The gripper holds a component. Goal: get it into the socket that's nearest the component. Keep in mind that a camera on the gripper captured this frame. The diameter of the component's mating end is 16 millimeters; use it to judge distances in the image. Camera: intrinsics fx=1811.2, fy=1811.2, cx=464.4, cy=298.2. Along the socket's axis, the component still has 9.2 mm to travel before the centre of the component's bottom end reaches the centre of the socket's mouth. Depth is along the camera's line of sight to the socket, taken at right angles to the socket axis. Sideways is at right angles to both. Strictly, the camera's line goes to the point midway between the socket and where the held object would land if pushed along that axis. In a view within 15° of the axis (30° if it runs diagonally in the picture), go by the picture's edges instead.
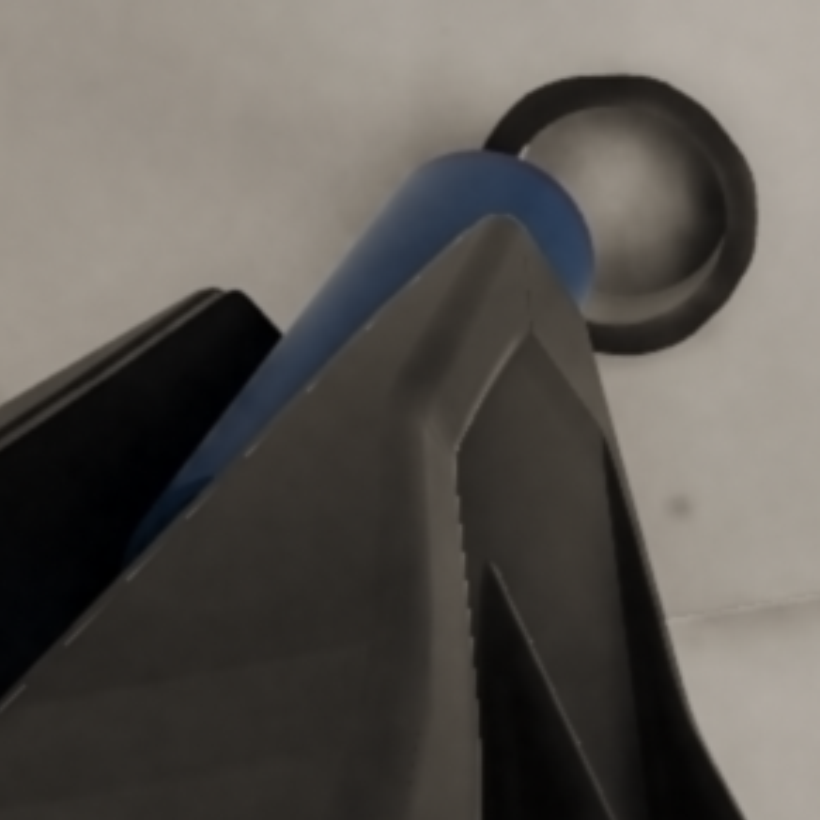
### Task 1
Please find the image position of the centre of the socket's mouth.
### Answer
[612, 217]

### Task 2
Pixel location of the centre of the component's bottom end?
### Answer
[485, 254]

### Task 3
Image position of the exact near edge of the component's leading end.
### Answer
[538, 164]

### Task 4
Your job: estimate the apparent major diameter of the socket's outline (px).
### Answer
226 px

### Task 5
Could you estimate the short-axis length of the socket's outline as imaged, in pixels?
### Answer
216 px

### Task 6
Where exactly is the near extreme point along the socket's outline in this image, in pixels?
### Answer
[670, 121]

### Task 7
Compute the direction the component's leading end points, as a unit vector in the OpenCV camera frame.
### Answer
[0.22, -0.37, 0.90]

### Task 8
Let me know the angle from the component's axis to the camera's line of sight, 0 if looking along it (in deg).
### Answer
24.1 degrees

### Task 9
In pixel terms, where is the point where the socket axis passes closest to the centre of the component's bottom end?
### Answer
[597, 248]

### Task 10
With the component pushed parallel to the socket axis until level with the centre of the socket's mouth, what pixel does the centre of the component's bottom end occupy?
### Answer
[507, 223]

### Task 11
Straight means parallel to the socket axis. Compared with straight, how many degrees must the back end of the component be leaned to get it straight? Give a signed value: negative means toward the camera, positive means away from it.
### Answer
-5.6°

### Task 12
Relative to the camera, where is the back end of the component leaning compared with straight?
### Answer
Away from the camera

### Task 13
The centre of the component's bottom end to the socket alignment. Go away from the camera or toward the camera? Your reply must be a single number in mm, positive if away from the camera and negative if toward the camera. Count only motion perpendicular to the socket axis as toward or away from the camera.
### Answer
-4.6

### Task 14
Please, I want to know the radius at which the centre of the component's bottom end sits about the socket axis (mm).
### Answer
8.1 mm
